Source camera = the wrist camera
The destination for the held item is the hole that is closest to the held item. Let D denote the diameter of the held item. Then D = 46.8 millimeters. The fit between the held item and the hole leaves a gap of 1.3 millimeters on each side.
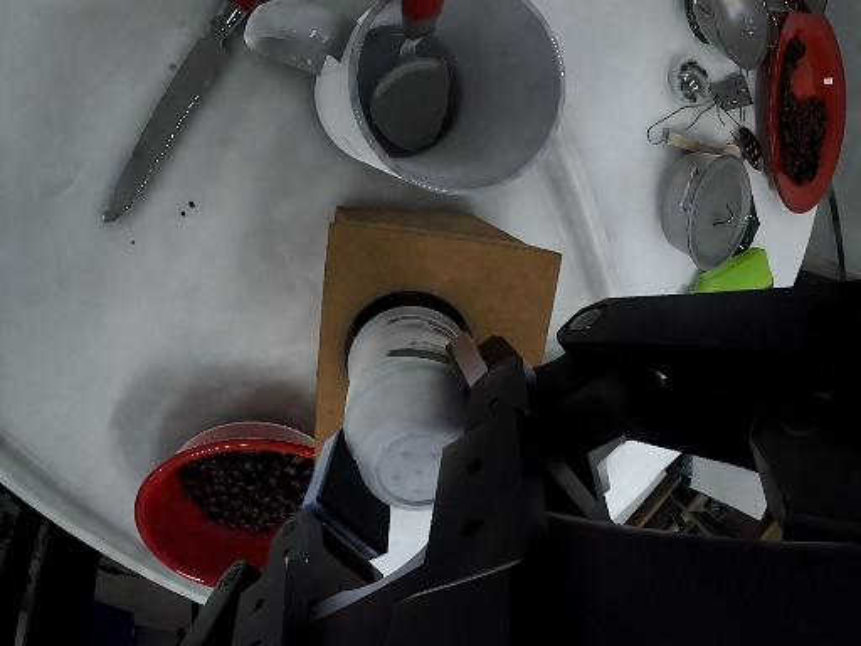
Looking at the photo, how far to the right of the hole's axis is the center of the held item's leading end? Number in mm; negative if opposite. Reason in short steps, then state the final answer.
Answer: Leading end at [410, 366], hole at [409, 356]
Gap along the axis ≈ 0.7 mm
Pushed straight in, it lands at [410, 366]
Its miss has a component of 0.7 px to the right
Scale that way ≈ 2.67 px/mm
Offset = 0.7 / 2.67 = 0.3 mm
Final answer: 0.3
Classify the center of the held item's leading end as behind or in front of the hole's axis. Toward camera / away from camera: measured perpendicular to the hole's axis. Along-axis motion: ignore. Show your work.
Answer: Leading end at [410, 366], hole at [409, 356]
Gap along the axis ≈ 0.7 mm
Pushed straight in, it lands at [410, 366]
Its miss has a component of 10.4 px away from the viewer
Scale that way ≈ 2.52 px/mm
Offset = 10.4 / 2.52 = 4.1 mm
Final answer: Behind
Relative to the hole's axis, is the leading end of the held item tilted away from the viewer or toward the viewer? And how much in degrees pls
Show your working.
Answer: Leading end at [410, 366]
50 mm back along its center line: [415, 427]
If it were straight, that would be at [413, 430]
The difference has a component of 3.8 px toward the viewer
At about 3.28 px/mm, that's 3.8 / 3.28 = 1.2 mm
Its rear end leans asin(1.2 / 50) = 1° that way, so its leading end points away from the viewer
Final answer: Away, 1°
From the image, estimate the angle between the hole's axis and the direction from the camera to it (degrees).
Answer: 19°
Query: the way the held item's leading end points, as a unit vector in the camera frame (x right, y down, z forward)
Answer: [-0.07, -0.22, 0.97]
